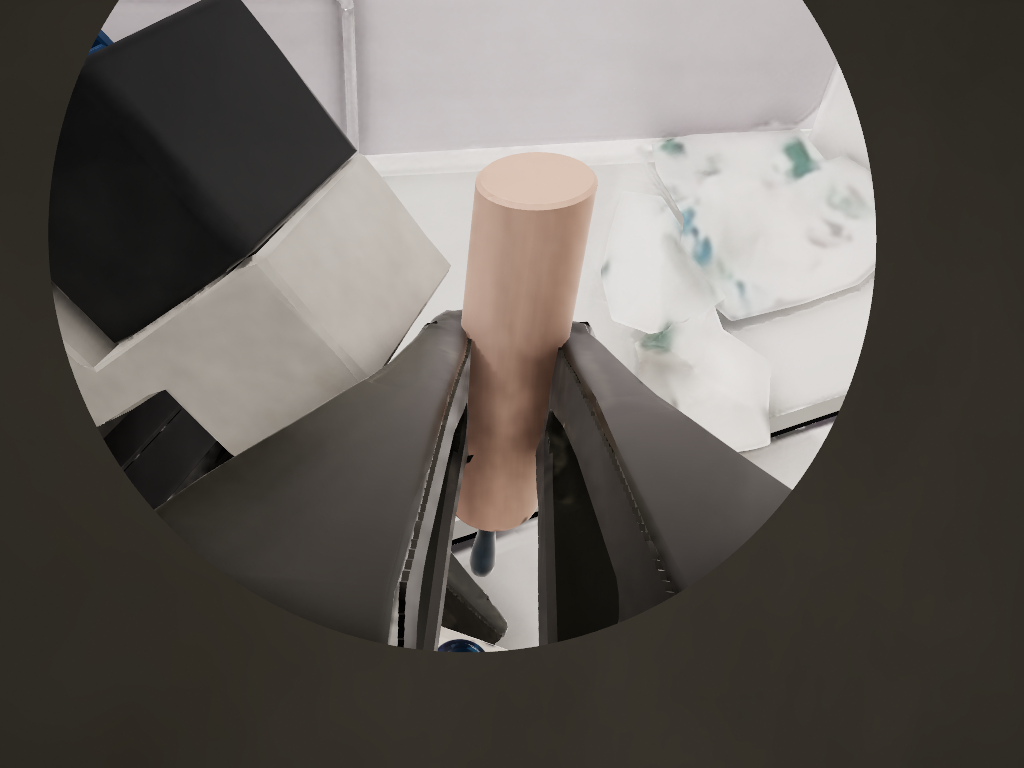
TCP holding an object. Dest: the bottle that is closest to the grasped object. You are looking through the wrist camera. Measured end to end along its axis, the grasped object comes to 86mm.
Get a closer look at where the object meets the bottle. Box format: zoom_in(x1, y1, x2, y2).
zoom_in(300, 400, 610, 710)
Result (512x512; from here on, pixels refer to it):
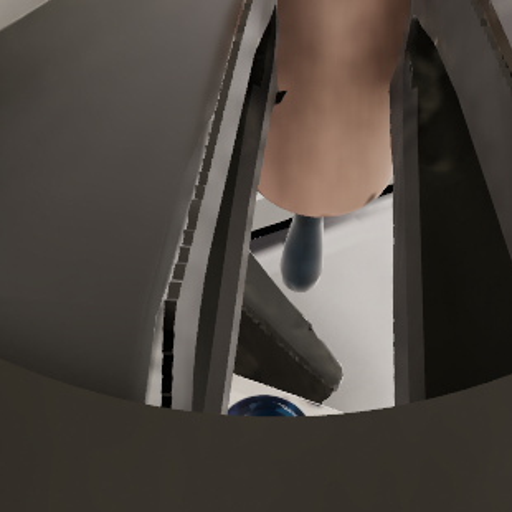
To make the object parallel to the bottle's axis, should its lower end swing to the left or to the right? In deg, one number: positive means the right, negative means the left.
0
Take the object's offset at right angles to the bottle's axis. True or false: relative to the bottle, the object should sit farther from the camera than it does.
False
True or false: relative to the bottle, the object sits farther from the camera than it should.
True
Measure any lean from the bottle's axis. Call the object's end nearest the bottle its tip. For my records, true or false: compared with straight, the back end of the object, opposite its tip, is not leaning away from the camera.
True
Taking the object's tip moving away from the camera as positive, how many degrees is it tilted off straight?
6°
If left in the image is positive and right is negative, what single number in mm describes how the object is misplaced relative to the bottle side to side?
-1 mm
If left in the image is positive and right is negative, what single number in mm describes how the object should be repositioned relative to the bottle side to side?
+1 mm
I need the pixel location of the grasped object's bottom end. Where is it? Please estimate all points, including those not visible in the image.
[299, 279]
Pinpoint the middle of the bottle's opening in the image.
[265, 436]
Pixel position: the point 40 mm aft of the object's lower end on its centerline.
[331, 55]
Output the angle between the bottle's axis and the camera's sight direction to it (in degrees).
30°
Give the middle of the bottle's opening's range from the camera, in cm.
16.2 cm
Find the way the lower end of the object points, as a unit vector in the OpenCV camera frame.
[-0.10, 0.67, 0.74]
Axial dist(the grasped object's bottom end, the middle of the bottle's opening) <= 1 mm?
No
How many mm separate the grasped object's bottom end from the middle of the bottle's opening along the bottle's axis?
12 mm
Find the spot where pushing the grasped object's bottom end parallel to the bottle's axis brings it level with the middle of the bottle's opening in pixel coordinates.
[290, 341]
